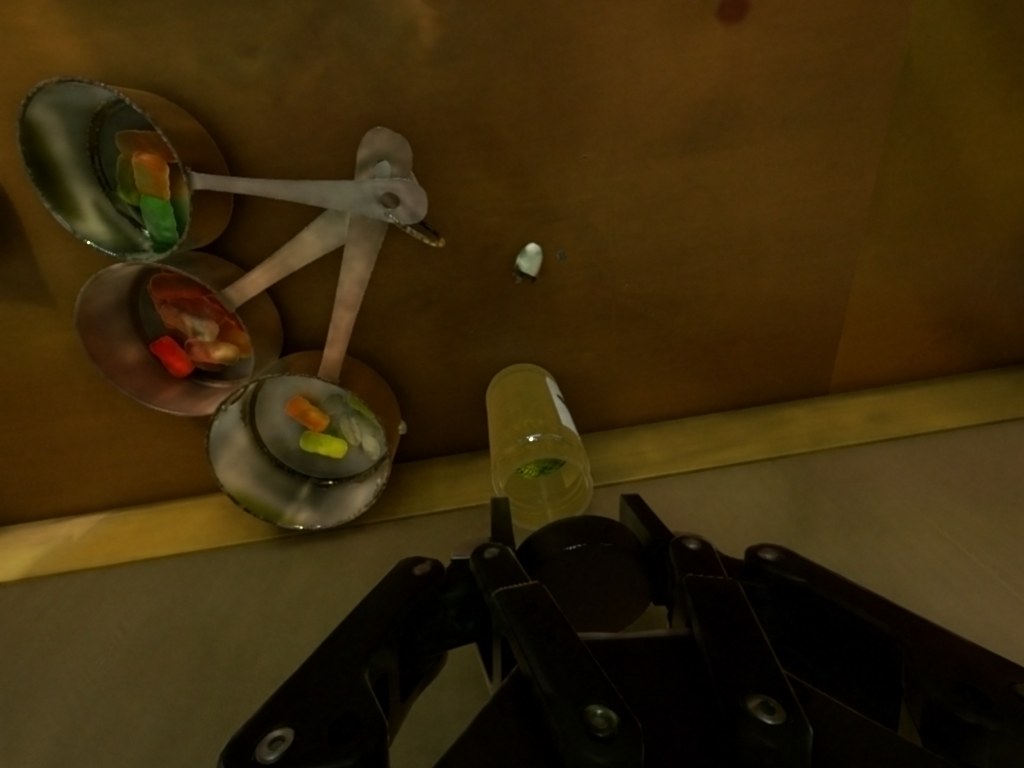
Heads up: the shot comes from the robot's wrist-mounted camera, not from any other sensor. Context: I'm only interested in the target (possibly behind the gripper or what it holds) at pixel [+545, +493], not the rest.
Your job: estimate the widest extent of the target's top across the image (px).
97

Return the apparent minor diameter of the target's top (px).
76

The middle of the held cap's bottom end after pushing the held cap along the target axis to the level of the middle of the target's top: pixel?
(557, 496)

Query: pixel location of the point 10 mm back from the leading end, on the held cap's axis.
(584, 592)

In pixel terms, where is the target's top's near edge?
(535, 455)

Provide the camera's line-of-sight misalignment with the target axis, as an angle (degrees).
41

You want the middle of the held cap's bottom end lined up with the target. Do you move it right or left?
left

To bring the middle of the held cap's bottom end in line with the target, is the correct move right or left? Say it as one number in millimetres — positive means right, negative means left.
-4

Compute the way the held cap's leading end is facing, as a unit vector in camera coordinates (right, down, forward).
[-0.09, -0.43, 0.90]

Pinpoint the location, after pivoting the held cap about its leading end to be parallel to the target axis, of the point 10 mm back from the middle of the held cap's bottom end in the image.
(584, 592)

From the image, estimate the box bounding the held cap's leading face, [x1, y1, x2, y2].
[509, 514, 642, 611]

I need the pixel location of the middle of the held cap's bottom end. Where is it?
(576, 566)

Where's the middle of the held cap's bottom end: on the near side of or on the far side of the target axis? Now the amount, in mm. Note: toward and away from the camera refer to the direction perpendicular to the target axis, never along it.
3 mm to the far side

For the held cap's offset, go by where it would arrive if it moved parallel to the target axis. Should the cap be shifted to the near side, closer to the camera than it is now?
Yes
